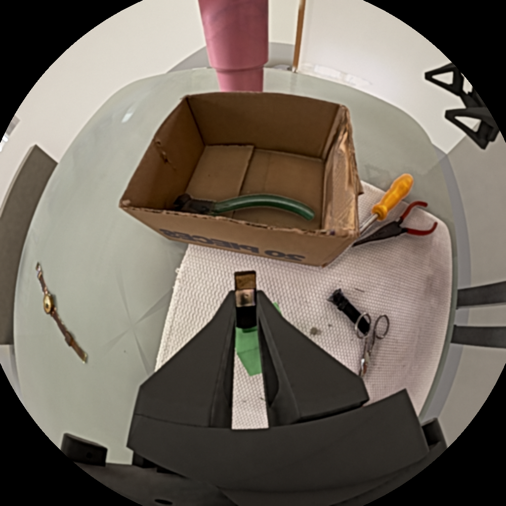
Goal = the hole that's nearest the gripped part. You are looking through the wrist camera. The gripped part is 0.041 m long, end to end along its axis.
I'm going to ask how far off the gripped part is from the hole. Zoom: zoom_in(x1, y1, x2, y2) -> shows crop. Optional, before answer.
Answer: zoom_in(170, 230, 310, 370)
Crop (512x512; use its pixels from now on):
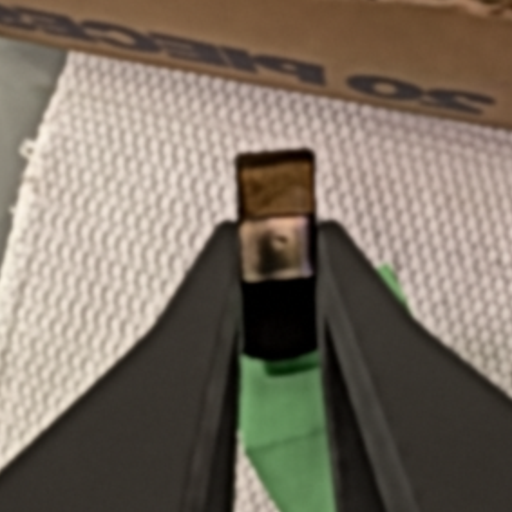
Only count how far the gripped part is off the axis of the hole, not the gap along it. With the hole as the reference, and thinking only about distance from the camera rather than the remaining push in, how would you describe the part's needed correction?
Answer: Further from the camera
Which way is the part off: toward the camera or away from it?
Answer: Toward the camera, 3.7 mm.
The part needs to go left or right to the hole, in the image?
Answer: Right
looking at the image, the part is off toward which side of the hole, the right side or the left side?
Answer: the left side
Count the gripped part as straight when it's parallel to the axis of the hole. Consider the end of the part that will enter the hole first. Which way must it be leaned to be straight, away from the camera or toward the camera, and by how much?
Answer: Toward the camera, 5°
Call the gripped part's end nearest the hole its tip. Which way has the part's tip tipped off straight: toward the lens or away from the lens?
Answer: Away from the lens, by 5°.
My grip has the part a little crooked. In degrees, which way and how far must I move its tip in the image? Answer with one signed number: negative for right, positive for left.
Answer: -14°
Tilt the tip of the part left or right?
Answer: Right
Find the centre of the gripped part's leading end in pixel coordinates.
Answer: (282, 355)
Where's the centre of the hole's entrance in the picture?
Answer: (320, 351)
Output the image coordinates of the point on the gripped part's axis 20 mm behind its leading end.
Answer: (279, 267)
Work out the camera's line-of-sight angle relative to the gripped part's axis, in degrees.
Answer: 45
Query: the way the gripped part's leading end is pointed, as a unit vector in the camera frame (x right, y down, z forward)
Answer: [0.01, 0.92, 0.39]
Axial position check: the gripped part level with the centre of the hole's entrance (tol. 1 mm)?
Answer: no
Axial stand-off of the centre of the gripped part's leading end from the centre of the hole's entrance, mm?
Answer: 5.9 mm
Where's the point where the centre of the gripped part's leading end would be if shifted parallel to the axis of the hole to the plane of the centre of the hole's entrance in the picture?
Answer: (292, 377)
